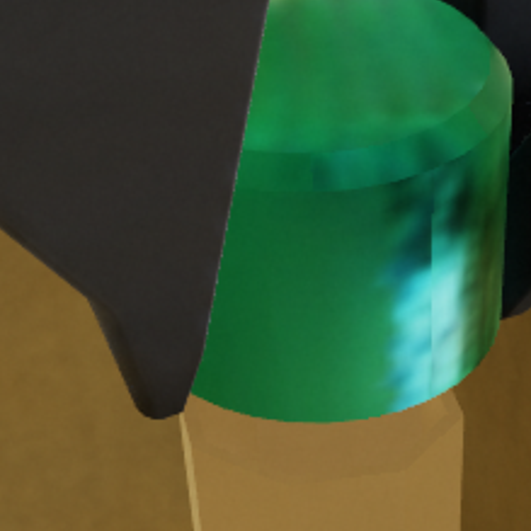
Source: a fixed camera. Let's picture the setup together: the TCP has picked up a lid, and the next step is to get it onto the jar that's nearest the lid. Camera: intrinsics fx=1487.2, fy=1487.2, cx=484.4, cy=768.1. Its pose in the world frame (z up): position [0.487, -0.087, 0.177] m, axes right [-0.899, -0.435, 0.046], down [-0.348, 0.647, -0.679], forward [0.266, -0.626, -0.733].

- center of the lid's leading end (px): (322, 310)
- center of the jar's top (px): (319, 398)
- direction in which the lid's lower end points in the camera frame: [-0.02, 0.61, 0.79]
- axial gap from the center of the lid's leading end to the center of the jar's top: 7.6 mm
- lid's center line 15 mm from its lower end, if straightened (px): (316, 145)
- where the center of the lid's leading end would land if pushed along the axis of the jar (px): (325, 383)
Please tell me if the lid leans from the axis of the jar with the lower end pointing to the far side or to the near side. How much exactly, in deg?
5° to the far side
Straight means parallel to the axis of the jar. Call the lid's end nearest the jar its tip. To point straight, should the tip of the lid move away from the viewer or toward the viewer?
toward
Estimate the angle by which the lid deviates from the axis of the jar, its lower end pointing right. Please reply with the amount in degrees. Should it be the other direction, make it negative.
2
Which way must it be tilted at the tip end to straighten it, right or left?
left
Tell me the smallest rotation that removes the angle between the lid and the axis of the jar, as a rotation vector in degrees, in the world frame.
[6, 1, 0]
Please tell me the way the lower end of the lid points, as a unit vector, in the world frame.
[0.02, -0.10, -1.00]
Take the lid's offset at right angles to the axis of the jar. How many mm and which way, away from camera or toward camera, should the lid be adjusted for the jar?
2.5 mm toward the camera.
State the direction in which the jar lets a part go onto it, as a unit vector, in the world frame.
[0.00, 0.00, -1.00]
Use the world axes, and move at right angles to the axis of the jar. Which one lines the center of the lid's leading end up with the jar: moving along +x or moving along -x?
-x
